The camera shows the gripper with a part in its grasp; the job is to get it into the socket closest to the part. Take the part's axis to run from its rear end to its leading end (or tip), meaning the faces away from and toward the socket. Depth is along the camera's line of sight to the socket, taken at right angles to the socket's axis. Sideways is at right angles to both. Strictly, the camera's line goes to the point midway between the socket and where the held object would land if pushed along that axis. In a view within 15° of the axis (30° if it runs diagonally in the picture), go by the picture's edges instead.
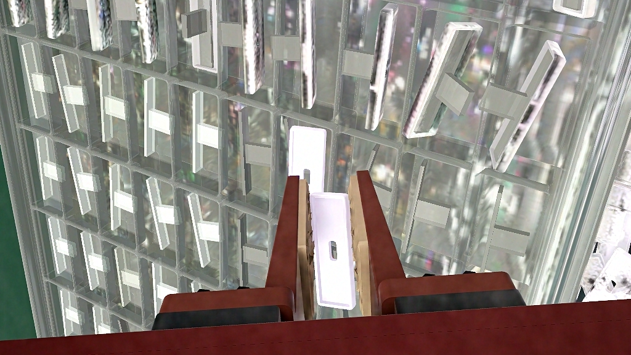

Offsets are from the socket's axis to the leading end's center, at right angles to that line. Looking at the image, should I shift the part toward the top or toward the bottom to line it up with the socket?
Shift it toward the top of the image.
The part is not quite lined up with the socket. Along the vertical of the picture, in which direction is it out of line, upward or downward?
Downward
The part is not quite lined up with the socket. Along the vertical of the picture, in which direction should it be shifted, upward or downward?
Upward
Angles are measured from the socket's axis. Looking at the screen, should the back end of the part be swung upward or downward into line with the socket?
downward
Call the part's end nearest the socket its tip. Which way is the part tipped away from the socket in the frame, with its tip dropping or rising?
dropping
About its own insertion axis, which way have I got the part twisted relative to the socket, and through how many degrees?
Counterclockwise, through 14.1 degrees.
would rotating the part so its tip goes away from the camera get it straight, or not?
no
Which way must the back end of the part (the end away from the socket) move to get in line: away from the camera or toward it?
Away from the camera
